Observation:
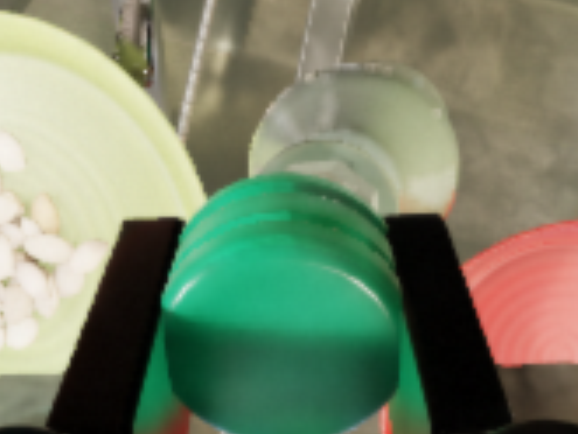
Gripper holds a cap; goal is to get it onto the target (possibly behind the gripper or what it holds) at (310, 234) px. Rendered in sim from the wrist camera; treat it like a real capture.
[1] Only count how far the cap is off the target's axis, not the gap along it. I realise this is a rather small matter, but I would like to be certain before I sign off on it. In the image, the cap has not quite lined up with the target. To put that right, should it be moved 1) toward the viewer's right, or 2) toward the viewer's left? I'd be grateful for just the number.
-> 2

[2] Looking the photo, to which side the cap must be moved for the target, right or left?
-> Left

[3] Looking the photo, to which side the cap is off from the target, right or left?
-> Right

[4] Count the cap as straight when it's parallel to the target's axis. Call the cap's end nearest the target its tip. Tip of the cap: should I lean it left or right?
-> Right.

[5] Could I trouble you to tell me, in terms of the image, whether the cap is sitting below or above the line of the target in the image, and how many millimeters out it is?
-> Above, 3.1 mm

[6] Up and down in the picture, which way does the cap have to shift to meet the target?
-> Down

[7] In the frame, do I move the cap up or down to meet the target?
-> down

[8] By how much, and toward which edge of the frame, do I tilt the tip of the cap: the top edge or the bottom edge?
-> 14.0° toward the bottom edge
